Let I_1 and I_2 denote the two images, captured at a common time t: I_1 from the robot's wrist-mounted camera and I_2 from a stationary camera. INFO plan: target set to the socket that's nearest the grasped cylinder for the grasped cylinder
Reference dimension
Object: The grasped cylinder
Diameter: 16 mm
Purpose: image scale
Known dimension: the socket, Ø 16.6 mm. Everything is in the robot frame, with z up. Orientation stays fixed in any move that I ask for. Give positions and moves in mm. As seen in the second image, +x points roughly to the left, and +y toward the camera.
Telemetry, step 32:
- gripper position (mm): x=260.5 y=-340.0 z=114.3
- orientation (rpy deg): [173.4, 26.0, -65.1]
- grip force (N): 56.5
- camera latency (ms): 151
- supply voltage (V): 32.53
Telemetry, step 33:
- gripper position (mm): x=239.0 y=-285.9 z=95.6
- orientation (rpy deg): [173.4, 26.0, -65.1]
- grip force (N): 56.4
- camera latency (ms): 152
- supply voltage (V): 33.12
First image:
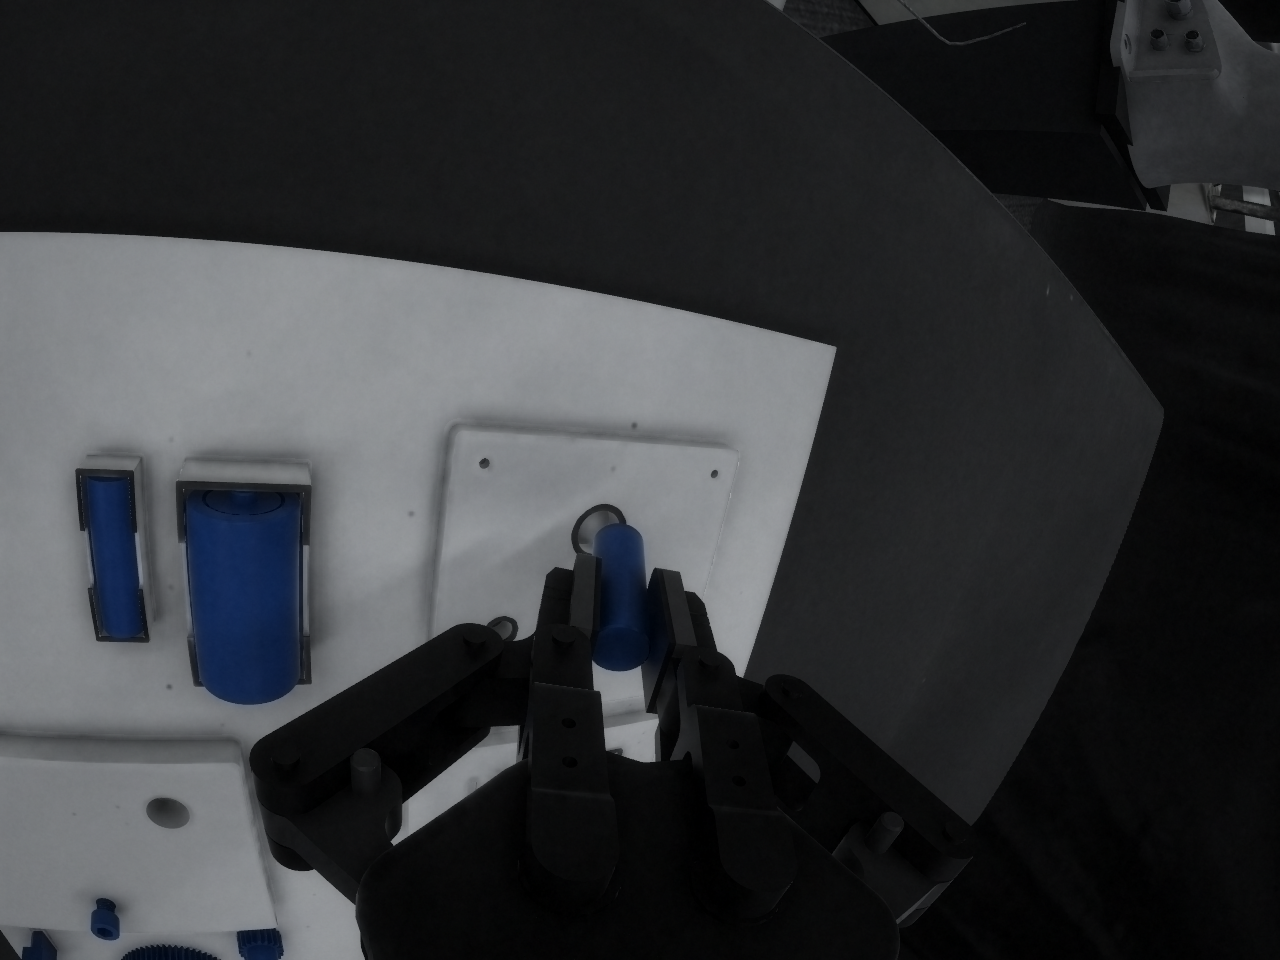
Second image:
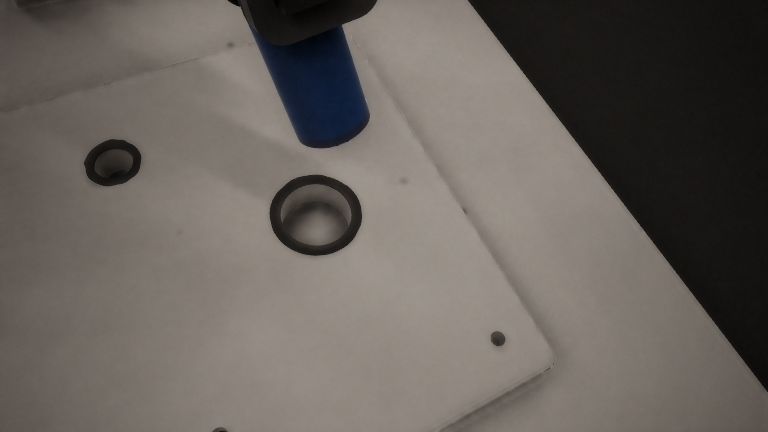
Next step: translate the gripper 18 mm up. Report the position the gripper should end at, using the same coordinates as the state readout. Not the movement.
x=239.0 y=-285.9 z=113.6
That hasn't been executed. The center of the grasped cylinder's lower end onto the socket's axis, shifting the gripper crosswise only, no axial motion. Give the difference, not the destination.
x=2.7 y=8.5 z=0.0
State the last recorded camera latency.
152 ms
